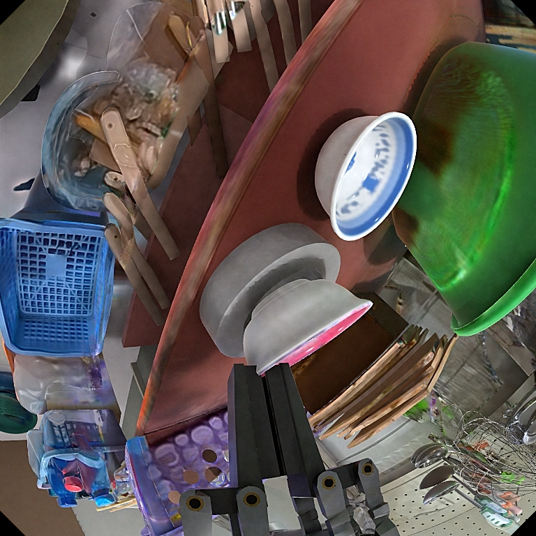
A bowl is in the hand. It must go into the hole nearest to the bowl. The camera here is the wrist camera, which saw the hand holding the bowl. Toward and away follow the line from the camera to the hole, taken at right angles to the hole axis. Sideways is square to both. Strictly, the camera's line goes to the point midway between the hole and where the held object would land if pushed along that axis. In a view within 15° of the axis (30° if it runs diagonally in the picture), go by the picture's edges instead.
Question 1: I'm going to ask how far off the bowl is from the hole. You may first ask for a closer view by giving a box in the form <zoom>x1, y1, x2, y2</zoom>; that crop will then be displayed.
<zoom>100, 170, 350, 420</zoom>
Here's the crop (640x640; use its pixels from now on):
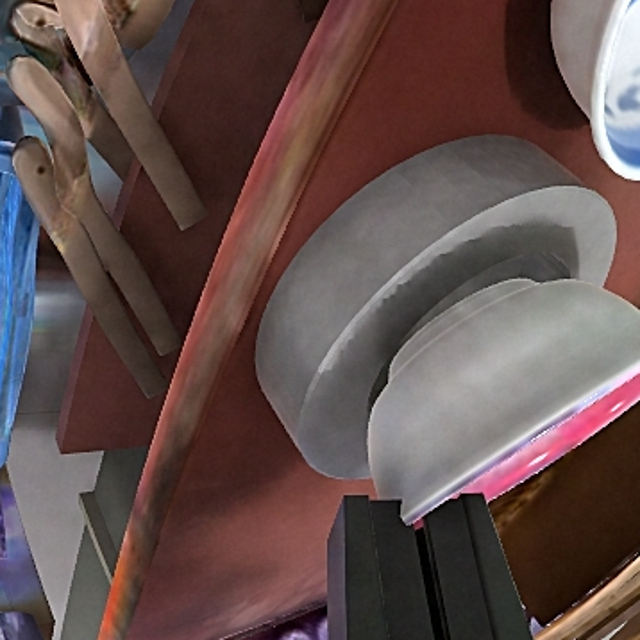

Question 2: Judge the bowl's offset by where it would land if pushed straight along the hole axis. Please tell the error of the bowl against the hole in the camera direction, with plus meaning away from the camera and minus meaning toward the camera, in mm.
-31 mm

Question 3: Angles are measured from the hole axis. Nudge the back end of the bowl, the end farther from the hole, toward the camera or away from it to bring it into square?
Toward the camera

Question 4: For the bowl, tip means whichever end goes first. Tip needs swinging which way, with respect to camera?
Away from the camera.

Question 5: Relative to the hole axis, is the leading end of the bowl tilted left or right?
right

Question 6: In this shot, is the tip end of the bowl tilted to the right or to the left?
It's tilted to the right.
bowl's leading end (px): (464, 332)
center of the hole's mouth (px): (475, 353)
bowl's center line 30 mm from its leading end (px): (532, 436)
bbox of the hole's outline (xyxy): [367, 252, 570, 438]
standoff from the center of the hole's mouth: 7 mm
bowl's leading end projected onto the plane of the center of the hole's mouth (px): (446, 312)
